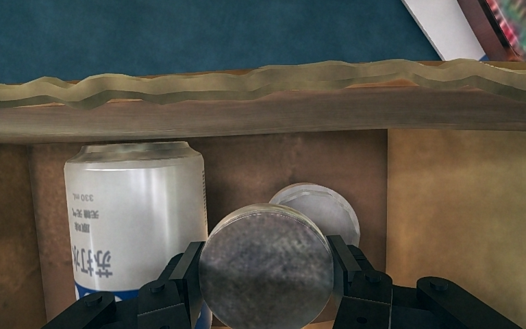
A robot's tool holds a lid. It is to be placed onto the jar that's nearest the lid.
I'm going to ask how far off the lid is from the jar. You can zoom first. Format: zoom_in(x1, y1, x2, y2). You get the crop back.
zoom_in(130, 29, 430, 329)
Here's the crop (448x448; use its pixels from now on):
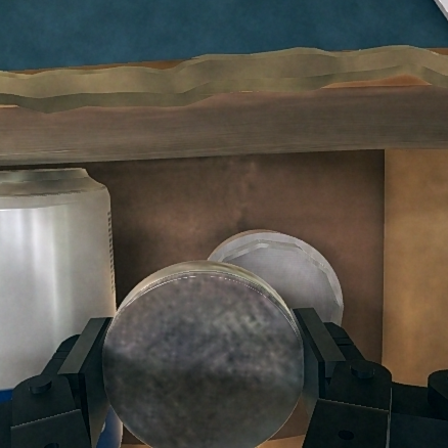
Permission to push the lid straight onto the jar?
Not yet. Tilt the lid's tail end 3.9° toward the camera, pivoting on its leading end. Move the lid 23 mm right. Then guide it straight on.
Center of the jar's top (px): (269, 315)
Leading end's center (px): (203, 350)
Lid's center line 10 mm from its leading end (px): (203, 367)
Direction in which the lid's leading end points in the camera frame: [0.01, -0.16, 0.99]
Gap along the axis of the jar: 22 mm
